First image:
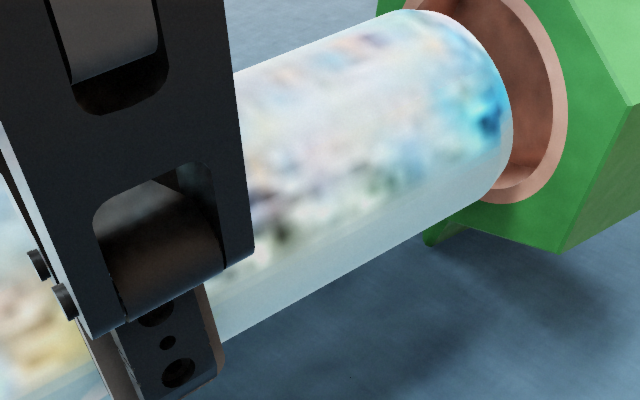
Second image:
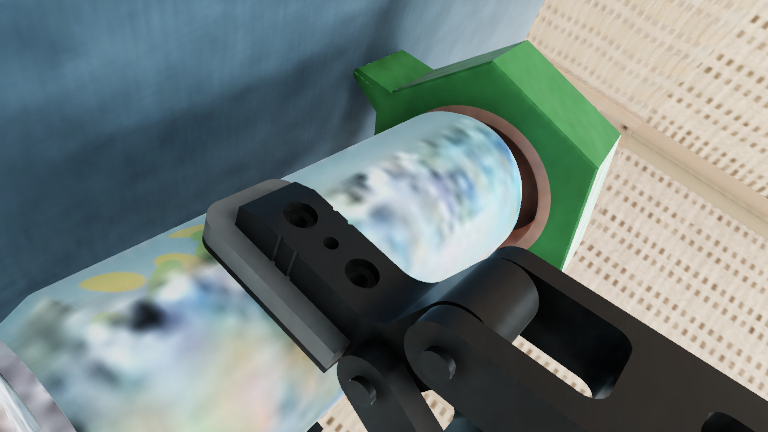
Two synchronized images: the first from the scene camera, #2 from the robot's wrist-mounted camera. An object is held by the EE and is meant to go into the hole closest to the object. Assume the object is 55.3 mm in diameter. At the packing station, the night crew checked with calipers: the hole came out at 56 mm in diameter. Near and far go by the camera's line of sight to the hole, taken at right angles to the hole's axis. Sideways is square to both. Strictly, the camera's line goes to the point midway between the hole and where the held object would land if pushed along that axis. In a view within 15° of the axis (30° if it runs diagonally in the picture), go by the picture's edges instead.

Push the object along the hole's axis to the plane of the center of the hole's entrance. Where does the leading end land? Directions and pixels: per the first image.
(458, 96)
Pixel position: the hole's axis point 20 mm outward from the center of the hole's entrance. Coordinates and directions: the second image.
(441, 211)
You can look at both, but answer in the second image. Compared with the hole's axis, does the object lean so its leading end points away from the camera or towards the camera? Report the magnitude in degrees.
1° towards
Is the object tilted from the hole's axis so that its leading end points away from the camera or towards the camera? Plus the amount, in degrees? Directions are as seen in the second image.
1° towards
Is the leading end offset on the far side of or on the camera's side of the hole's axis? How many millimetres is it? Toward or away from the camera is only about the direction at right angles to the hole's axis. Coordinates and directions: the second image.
3.3 mm to the camera's side
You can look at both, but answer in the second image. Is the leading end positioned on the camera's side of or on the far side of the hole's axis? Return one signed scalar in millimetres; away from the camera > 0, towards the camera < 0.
-3.3
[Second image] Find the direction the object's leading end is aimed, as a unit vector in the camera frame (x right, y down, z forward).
[0.59, -0.38, 0.71]
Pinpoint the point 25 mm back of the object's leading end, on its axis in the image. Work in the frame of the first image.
(372, 135)
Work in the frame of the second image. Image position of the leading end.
(457, 180)
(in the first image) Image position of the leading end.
(445, 101)
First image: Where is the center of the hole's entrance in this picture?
(469, 91)
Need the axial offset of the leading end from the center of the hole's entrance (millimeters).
4.8
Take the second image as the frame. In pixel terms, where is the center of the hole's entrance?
(465, 188)
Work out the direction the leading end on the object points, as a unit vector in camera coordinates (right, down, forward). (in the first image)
[0.82, -0.41, 0.40]
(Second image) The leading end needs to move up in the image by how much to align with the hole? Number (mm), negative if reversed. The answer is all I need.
-4.2
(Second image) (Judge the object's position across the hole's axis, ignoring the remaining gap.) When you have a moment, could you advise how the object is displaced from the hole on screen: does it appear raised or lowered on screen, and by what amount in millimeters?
Raised, 4.2 mm
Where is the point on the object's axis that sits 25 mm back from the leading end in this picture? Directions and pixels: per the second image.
(421, 205)
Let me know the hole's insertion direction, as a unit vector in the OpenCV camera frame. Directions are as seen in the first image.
[0.82, -0.35, 0.45]
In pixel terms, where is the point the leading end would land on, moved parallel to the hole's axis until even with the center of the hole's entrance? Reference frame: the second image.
(463, 175)
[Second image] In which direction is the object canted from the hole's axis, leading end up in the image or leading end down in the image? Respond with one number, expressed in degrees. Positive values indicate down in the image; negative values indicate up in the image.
5
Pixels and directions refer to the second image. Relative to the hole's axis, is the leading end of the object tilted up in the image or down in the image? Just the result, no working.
Down
